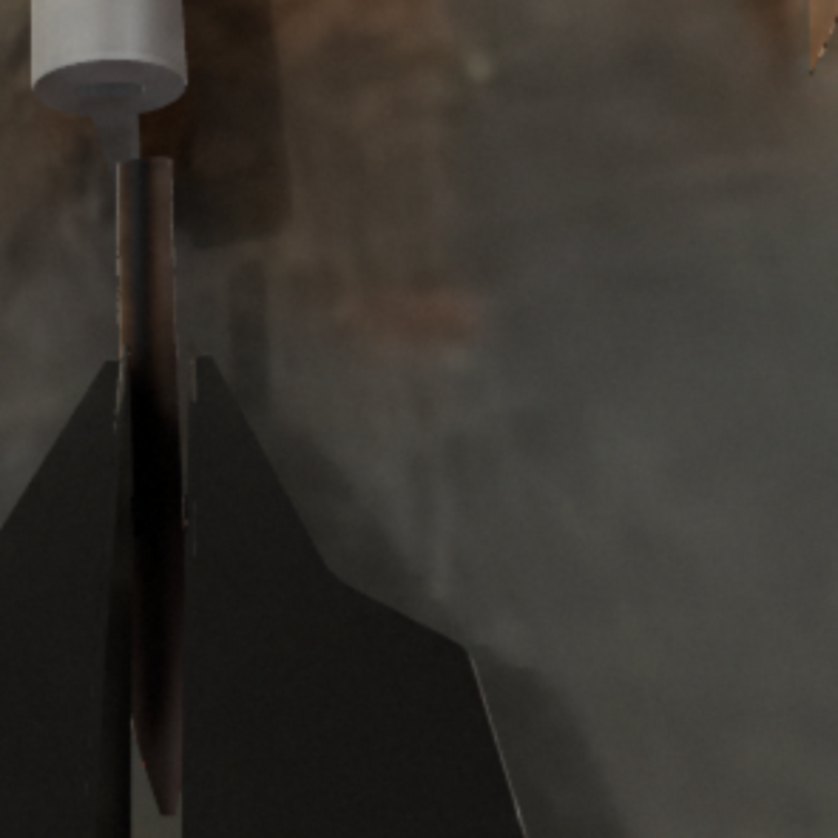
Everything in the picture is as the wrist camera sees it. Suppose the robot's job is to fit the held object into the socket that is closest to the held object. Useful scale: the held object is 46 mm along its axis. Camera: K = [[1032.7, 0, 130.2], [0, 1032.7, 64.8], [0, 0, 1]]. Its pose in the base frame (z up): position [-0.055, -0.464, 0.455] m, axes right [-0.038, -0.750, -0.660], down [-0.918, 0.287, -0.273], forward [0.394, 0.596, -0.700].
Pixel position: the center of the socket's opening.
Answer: (109, 89)
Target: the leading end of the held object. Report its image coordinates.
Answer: (143, 160)
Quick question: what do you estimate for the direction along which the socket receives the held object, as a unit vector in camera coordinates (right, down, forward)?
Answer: [-0.04, -0.92, 0.39]
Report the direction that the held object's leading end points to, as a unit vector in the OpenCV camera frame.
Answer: [-0.03, -0.93, 0.37]
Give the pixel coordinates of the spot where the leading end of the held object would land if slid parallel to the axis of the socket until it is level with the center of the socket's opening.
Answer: (141, 112)
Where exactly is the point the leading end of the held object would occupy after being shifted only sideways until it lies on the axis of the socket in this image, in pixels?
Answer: (111, 139)
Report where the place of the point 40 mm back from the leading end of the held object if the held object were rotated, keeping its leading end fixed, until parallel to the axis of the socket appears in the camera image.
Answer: (168, 714)
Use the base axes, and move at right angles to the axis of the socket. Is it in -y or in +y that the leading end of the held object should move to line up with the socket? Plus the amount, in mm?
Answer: -y, 1.7 mm
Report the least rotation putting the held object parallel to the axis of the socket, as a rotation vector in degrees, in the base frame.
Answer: [0, 1, 1]
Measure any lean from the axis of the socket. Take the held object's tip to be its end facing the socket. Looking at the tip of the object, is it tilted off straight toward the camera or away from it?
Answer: Toward
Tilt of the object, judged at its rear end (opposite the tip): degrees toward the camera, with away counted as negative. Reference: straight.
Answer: -2°
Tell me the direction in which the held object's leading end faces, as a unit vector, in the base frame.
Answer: [1.00, -0.02, 0.02]
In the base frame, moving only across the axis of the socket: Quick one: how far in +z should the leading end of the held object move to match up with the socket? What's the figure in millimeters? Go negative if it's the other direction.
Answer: 5.9
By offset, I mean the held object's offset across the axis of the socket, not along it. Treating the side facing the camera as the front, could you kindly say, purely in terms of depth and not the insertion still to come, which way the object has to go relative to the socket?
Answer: Toward the front
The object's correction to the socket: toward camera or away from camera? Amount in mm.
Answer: Toward camera, 5.5 mm.
